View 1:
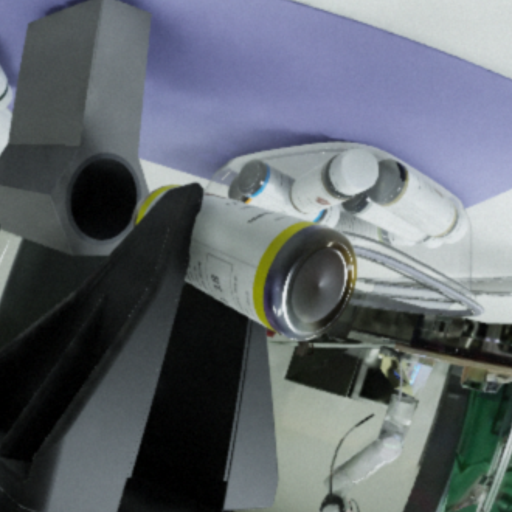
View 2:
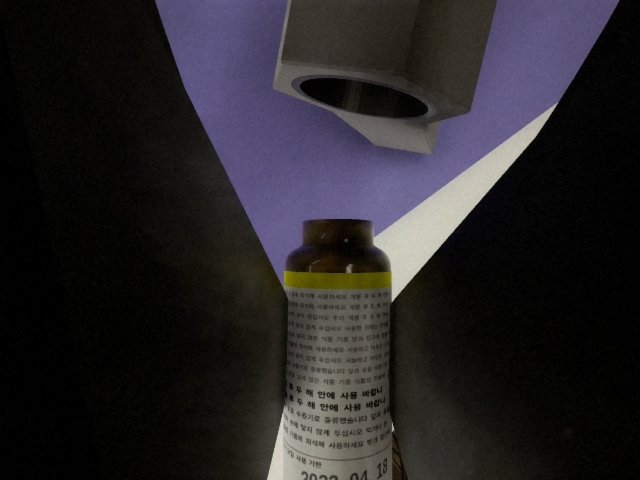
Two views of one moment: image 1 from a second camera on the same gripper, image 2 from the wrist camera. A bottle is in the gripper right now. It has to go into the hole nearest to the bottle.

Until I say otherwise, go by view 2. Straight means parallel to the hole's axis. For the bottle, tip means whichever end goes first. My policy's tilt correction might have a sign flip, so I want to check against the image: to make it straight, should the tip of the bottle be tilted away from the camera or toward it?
The tip should be tilted toward the camera.
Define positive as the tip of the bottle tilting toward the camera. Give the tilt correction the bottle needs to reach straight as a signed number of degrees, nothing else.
9
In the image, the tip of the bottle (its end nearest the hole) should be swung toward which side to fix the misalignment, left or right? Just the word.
right
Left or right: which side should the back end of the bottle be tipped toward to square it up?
Left
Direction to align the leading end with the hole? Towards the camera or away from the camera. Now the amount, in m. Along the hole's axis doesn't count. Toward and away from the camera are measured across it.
away, 0.0032 m
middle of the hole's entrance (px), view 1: [105, 199]
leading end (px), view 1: [155, 217]
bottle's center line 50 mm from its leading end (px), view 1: [258, 261]
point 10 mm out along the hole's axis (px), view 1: [123, 202]
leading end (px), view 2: [337, 221]
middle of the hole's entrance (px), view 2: [363, 100]
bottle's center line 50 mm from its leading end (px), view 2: [337, 447]
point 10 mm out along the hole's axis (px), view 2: [353, 145]
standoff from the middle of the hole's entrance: 0.0277 m
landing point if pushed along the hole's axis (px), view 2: [363, 96]
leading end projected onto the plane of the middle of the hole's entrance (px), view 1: [102, 208]
